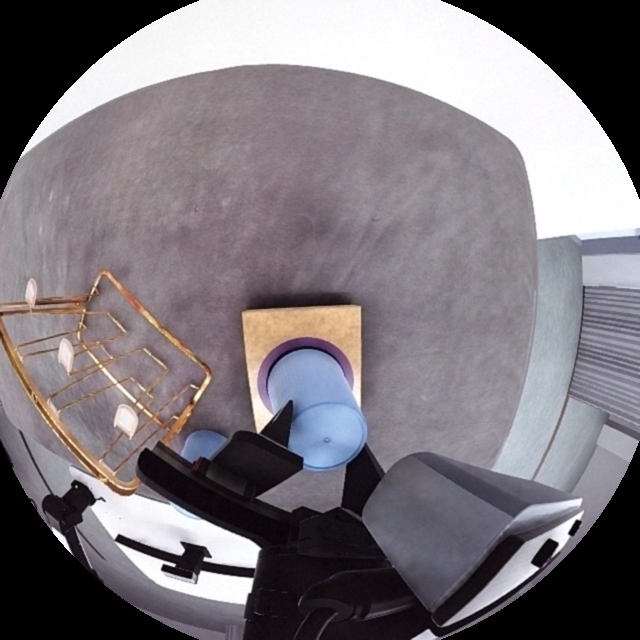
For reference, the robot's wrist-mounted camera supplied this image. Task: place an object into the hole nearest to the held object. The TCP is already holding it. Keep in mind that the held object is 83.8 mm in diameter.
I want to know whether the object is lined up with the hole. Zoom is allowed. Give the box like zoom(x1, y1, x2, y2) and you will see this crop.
zoom(230, 310, 390, 470)
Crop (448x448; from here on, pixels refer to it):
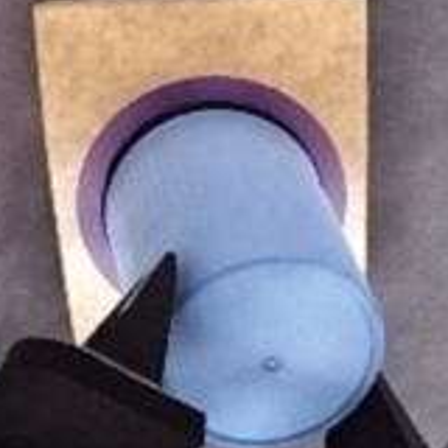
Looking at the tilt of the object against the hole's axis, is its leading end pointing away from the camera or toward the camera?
Away
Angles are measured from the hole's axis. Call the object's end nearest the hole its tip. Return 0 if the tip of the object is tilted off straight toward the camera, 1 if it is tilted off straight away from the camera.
1
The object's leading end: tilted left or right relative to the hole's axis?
Left
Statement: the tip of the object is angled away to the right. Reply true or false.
false
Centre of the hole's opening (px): (213, 210)
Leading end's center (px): (215, 216)
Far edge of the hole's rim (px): (232, 304)
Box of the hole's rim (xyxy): [101, 101, 323, 305]
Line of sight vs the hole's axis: 23 degrees
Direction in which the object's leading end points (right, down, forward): [-0.17, -0.06, 0.98]
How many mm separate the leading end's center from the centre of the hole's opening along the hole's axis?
Unclear from this far: roughly 0 to 20 mm. A closer look would settle it.
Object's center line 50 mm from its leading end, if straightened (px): (228, 277)
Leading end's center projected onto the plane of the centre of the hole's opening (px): (215, 212)
